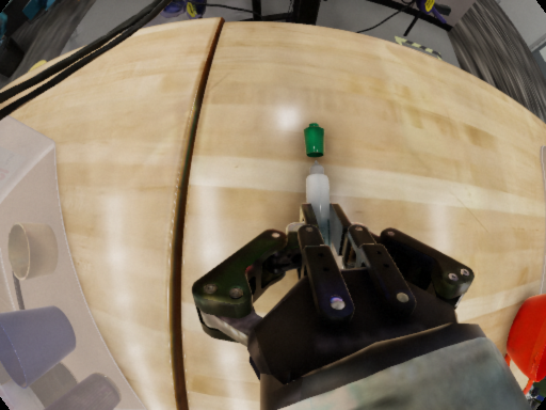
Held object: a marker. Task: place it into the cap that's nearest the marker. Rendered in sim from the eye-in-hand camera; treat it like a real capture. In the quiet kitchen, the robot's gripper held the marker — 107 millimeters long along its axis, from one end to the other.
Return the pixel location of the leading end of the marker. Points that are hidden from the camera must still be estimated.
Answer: (315, 160)

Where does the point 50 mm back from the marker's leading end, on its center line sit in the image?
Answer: (319, 221)

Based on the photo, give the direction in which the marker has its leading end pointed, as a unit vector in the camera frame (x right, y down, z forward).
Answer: [0.01, -0.96, 0.29]

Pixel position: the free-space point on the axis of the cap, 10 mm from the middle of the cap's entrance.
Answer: (315, 166)

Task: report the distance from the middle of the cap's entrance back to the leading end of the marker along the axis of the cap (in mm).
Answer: 5.7 mm

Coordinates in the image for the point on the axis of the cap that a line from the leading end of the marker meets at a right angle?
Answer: (315, 161)

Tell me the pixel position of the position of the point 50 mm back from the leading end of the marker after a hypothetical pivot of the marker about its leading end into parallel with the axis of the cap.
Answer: (316, 223)

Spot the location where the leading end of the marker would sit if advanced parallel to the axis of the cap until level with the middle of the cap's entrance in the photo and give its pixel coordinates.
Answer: (315, 153)

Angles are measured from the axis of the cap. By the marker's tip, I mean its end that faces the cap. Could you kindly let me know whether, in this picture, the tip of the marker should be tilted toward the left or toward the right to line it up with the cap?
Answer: The tip should be tilted toward the right.

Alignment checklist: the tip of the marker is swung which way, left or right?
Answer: left

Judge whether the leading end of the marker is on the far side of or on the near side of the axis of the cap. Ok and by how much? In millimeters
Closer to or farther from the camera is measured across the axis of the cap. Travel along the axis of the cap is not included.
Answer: Can't tell exactly from this view: somewhere between 7.0 mm to the near side and 5.0 mm to the far side. I'd look again from closer, or from another side.

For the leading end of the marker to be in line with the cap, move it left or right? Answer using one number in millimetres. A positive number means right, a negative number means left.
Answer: -0.5

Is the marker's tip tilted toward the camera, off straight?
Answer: No.

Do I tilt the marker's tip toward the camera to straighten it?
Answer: Yes.

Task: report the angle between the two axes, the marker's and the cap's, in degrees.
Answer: 11.4 degrees
